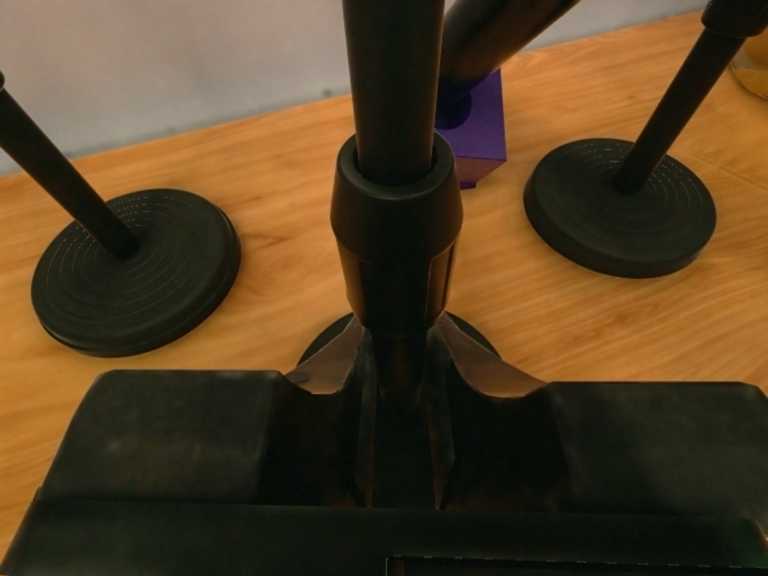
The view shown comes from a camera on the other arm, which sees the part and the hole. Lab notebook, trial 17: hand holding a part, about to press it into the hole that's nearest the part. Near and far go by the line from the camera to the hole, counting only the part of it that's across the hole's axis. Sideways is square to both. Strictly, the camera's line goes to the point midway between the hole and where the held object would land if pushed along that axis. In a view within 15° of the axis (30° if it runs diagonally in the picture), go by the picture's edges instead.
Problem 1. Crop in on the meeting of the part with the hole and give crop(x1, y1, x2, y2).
crop(320, 0, 560, 240)
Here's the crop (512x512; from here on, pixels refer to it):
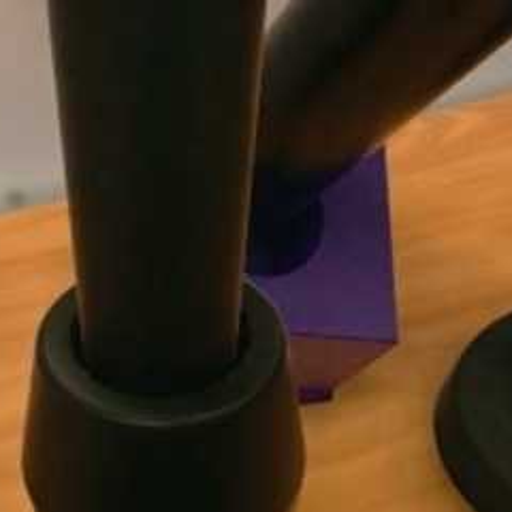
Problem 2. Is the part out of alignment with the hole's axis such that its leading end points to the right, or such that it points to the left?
left
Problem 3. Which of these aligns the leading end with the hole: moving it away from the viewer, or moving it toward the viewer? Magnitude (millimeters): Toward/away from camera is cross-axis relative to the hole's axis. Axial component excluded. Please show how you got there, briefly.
Leading end at [257, 155], hole at [258, 207]
Gap along the axis ≈ 8.7 mm
Pushed straight in, it lands at [244, 176]
Its miss has a component of 14.9 px away from the viewer
Scale that way ≈ 3.22 px/mm
Offset = 14.9 / 3.22 = 4.6 mm
Answer: toward, 4.6 mm
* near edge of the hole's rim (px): [222, 259]
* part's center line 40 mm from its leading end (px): [351, 59]
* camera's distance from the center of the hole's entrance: 24.8 cm
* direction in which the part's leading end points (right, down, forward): [-0.36, -0.01, 0.93]
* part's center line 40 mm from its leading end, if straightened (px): [335, 38]
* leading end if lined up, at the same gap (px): [272, 188]
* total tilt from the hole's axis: 8 degrees
